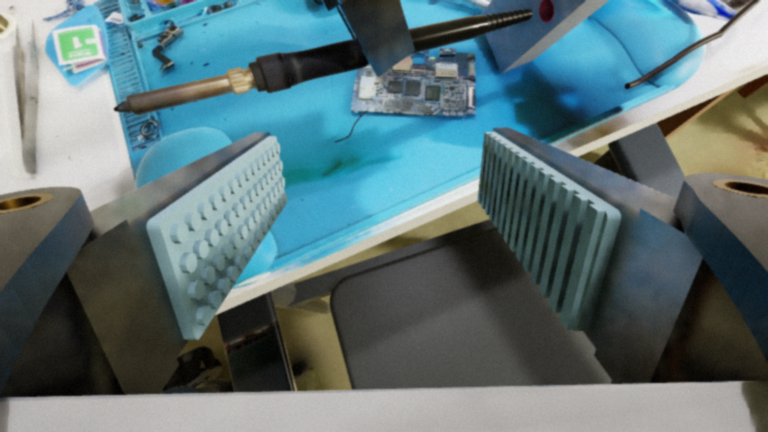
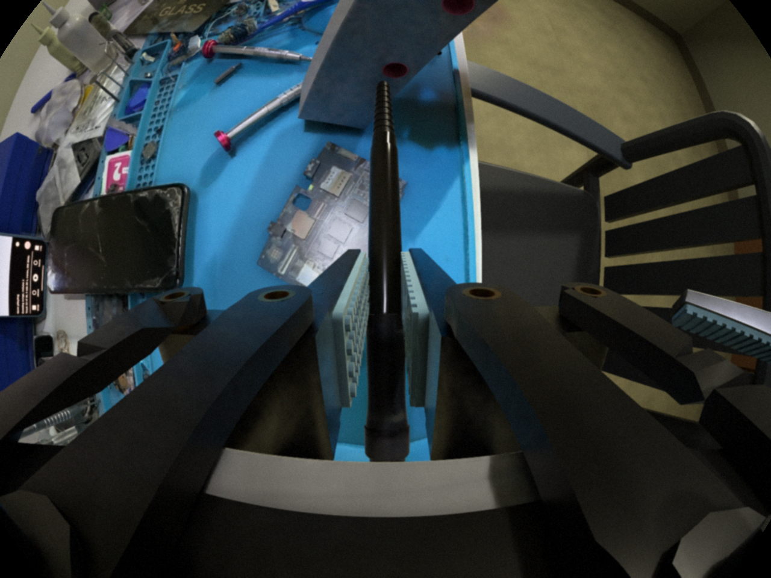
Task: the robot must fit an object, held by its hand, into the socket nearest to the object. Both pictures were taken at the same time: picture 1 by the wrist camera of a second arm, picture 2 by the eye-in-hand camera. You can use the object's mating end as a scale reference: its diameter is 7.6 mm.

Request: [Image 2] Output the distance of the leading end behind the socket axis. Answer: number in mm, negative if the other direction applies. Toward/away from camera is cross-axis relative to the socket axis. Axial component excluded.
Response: +4

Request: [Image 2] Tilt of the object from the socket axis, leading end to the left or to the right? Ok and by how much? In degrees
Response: 0.5 degrees left

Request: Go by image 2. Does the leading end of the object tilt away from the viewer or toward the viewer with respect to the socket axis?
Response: away

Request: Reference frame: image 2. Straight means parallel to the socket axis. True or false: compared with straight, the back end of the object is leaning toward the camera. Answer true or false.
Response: true

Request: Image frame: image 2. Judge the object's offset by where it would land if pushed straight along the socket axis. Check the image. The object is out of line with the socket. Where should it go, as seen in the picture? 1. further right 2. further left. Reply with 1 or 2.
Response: 1

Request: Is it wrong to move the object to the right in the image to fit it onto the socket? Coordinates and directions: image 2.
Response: No

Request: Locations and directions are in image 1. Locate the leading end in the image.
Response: [529, 14]

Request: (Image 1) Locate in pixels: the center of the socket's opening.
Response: [546, 10]

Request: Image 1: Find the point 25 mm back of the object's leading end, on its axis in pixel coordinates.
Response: [496, 21]

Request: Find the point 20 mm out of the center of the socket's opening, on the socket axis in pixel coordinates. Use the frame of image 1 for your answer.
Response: [518, 21]

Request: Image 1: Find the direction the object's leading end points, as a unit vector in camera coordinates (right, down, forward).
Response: [0.90, -0.34, 0.28]

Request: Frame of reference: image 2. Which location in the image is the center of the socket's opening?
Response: [395, 70]

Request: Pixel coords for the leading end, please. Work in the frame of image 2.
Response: [383, 84]

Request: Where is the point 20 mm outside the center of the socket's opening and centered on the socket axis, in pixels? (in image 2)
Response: [395, 100]

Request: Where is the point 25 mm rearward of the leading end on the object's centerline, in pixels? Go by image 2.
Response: [383, 119]

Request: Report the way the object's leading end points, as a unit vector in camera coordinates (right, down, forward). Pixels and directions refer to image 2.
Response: [-0.01, -0.99, 0.15]

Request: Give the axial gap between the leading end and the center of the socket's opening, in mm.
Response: 6

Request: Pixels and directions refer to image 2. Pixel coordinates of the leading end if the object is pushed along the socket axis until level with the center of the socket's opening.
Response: [383, 74]

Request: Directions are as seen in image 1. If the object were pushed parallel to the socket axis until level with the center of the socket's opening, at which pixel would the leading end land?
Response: [538, 10]
